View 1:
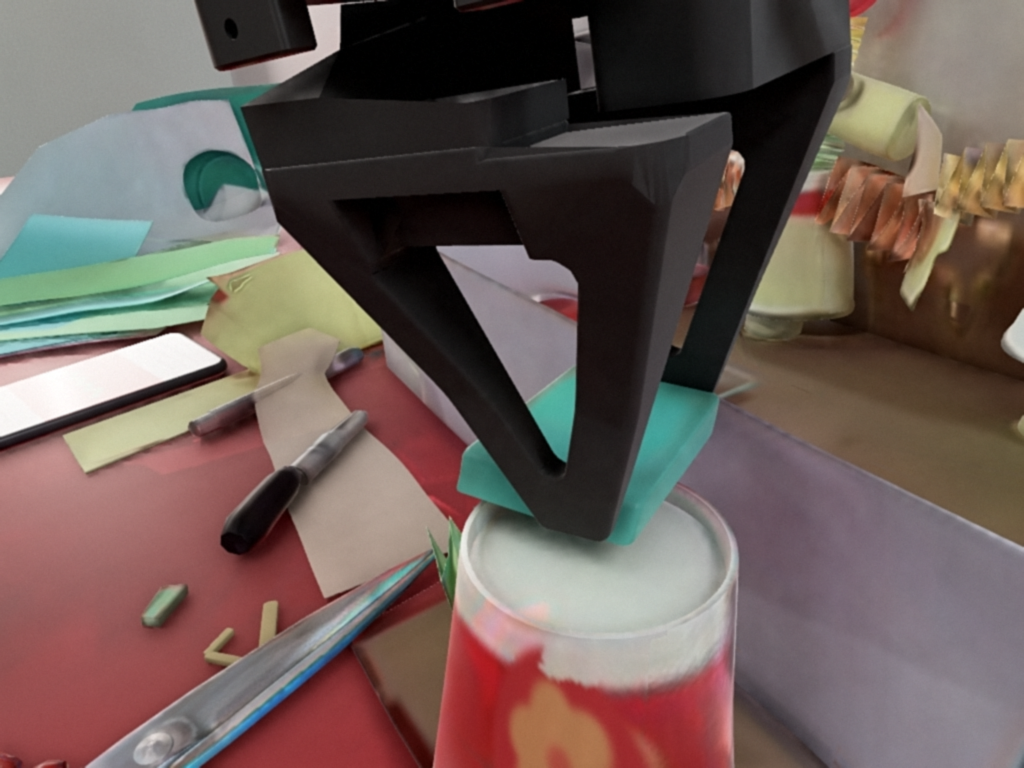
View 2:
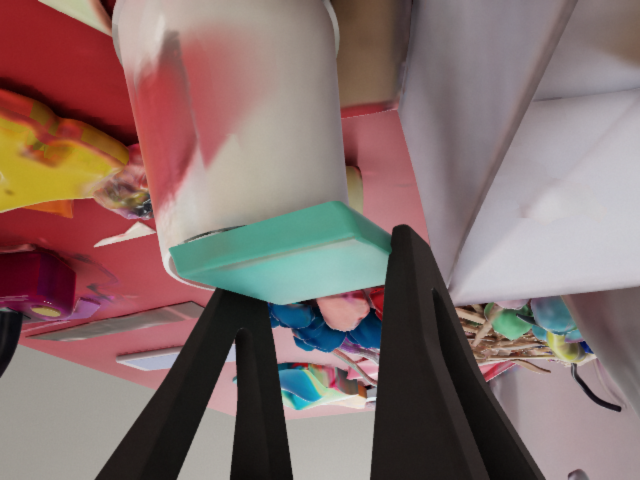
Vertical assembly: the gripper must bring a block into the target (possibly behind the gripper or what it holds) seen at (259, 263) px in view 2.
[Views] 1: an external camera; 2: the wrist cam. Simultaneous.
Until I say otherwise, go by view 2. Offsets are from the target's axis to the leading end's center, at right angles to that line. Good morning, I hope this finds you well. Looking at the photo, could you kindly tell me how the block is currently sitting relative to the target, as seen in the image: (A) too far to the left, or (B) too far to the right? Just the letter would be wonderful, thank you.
B
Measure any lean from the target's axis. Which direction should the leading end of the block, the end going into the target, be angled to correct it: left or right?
left
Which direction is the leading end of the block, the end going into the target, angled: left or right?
right
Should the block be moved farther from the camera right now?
Yes
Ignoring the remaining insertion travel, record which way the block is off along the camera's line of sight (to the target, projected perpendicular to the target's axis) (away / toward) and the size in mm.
Toward, 20 mm
